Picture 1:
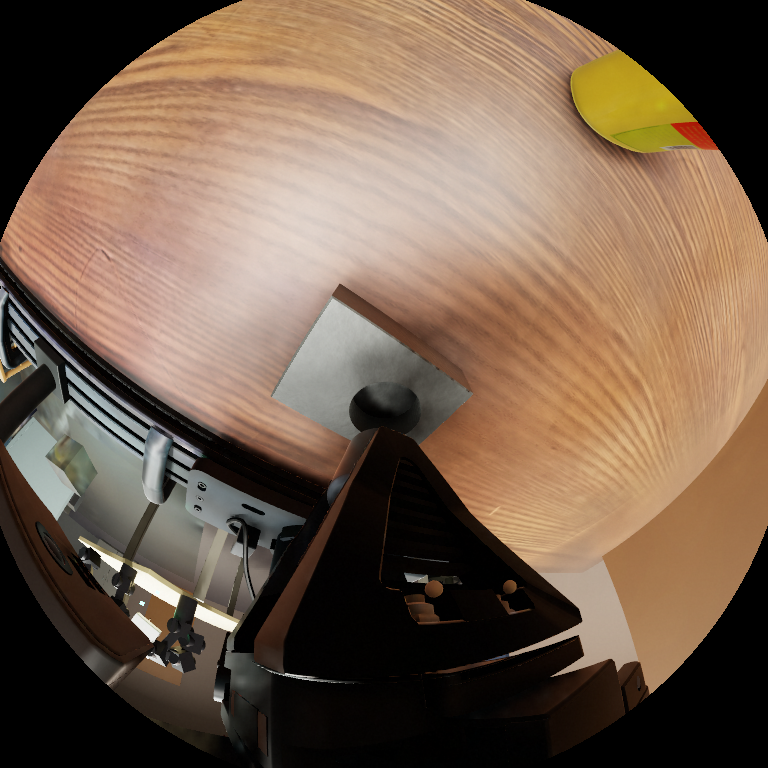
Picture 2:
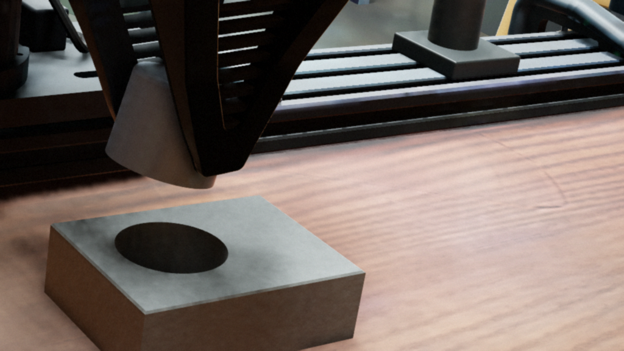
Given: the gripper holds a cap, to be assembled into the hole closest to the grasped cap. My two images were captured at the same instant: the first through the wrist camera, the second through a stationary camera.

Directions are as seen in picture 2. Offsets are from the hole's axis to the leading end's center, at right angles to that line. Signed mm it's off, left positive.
6 mm
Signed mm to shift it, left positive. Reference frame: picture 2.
-6 mm
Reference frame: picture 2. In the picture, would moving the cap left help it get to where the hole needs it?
No
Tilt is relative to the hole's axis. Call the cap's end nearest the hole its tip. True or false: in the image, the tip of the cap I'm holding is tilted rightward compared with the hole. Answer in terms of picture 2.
False
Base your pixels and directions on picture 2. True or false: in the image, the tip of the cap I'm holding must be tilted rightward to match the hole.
True
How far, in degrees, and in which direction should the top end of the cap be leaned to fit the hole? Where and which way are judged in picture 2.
11° to the left
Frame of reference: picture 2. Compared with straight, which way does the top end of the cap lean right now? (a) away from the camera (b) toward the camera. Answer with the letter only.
a
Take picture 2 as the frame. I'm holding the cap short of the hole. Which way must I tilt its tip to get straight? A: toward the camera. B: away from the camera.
B
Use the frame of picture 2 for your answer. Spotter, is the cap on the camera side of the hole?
No
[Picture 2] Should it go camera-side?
Yes.
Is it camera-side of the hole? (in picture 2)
No.
